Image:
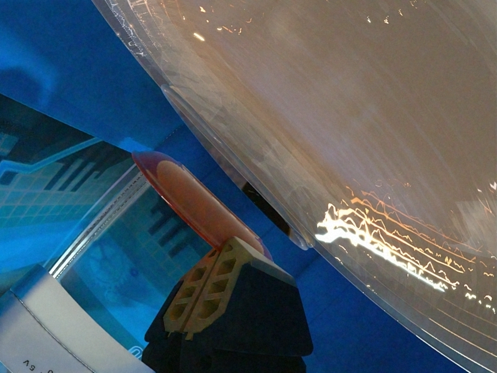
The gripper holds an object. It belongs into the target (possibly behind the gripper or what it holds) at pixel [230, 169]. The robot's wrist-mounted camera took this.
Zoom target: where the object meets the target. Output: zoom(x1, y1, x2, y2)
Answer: zoom(150, 70, 450, 370)
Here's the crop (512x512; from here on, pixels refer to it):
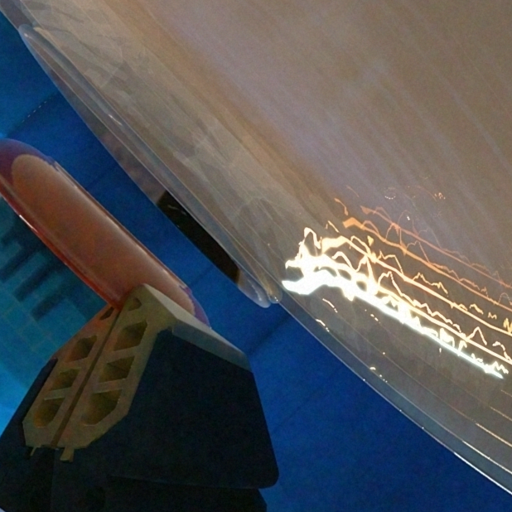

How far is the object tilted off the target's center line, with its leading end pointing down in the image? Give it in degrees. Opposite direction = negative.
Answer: -4

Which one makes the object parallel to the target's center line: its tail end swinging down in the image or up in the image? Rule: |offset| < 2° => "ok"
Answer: up

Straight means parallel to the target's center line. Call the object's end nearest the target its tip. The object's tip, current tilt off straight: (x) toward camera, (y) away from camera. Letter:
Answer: y

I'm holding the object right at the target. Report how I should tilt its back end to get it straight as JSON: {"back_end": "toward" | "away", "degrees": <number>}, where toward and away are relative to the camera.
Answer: {"back_end": "away", "degrees": 3}

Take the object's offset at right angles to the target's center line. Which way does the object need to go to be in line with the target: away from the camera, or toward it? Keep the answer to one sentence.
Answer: It needs to go toward the camera.

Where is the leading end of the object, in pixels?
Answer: (120, 223)

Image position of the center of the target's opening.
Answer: (138, 170)

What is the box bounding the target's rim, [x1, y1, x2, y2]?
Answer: [26, 36, 257, 297]

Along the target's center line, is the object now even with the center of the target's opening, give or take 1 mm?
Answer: no

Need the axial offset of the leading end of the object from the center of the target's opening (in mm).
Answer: 21.4
